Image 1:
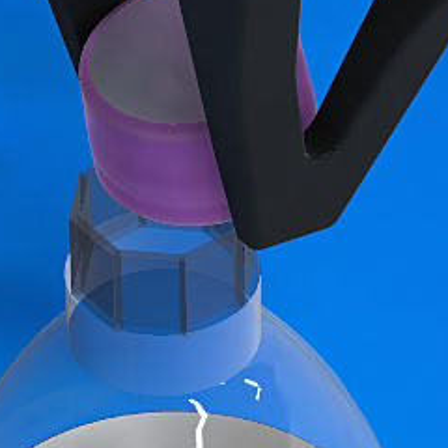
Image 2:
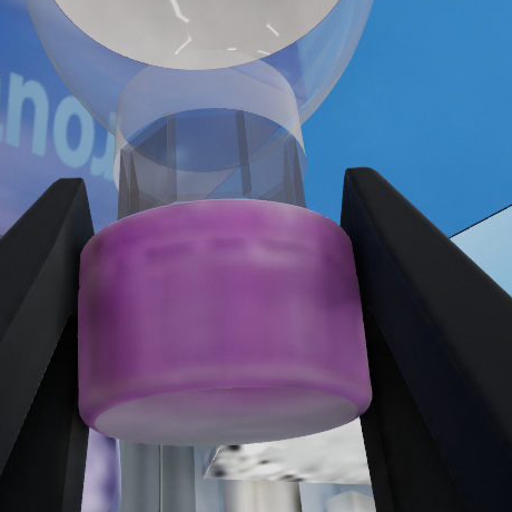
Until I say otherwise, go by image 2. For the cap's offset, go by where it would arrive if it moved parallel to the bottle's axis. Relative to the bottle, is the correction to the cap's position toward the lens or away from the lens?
Away from the lens
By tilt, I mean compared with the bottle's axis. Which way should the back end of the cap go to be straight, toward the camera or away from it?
Toward the camera, by 10°.
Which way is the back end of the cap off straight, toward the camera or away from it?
Away from the camera, by 10°.
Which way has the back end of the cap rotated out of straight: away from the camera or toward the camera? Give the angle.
Away from the camera, 10°
